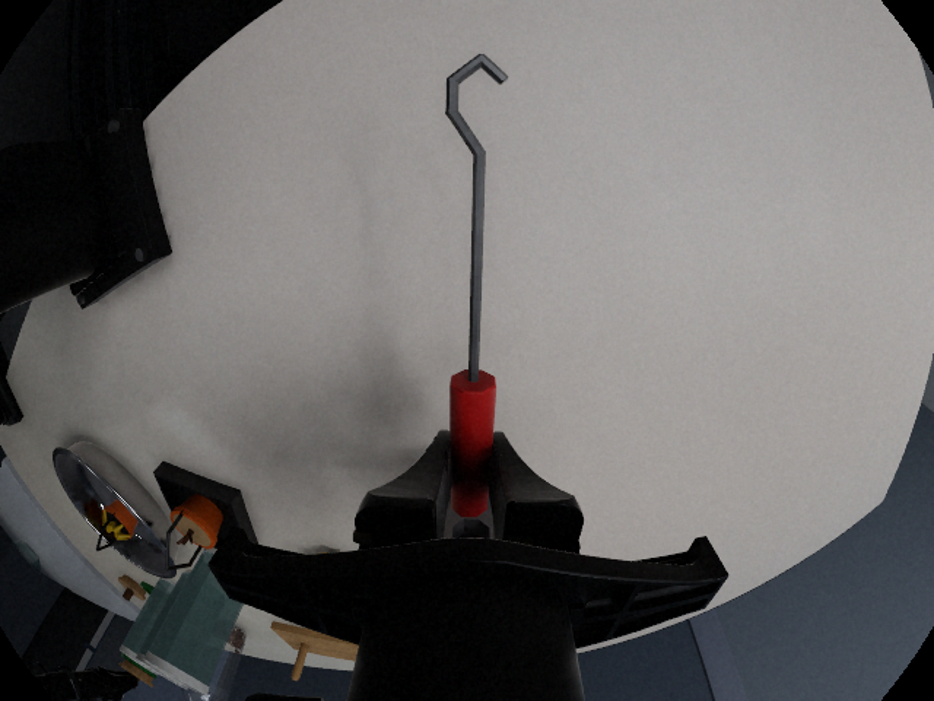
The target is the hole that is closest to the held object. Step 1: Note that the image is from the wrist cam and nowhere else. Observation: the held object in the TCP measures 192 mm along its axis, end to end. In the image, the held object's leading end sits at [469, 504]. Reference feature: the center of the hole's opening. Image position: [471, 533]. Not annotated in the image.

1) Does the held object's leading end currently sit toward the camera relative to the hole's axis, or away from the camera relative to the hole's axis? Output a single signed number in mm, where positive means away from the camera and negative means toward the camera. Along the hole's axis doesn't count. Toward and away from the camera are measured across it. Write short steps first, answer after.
Leading end at [469, 504], hole at [471, 533]
Gap along the axis ≈ 20.4 mm
Pushed straight in, it lands at [467, 529]
Its miss has a component of 3.6 px away from the camera
Scale that way ≈ 1.41 px/mm
Offset = 3.6 / 1.41 = 2.6 mm
Answer: 2.6
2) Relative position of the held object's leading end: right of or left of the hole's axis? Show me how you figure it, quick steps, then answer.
Leading end at [469, 504], hole at [471, 533]
Gap along the axis ≈ 20.4 mm
Pushed straight in, it lands at [467, 529]
Its miss has a component of 3.8 px left
Scale that way ≈ 1.86 px/mm
Offset = 3.8 / 1.86 = 2.0 mm
Answer: Left
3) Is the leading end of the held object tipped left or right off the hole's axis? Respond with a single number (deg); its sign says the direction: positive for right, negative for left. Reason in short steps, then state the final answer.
Leading end at [469, 504]
50 mm back along its center line: [471, 428]
If it were straight, that would be at [474, 426]
The difference has a component of 2.1 px left
At about 2.36 px/mm, that's 2.1 / 2.36 = 0.9 mm
Its tail end leans asin(0.9 / 50) = 1° that way, so its leading end points right
Answer: 1
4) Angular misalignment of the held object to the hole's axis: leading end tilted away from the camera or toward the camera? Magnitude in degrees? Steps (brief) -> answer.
If it were straight, the held object would be seen about 42° from end-on
It's seen about 40° from end-on
Its tail end leans 42 - 40 = 2° toward the camera, so its leading end points away from the camera
Answer: Away, 2°
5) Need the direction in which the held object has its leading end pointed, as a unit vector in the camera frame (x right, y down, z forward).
[-0.02, 0.90, 0.44]
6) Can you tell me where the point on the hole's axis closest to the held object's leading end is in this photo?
[472, 508]
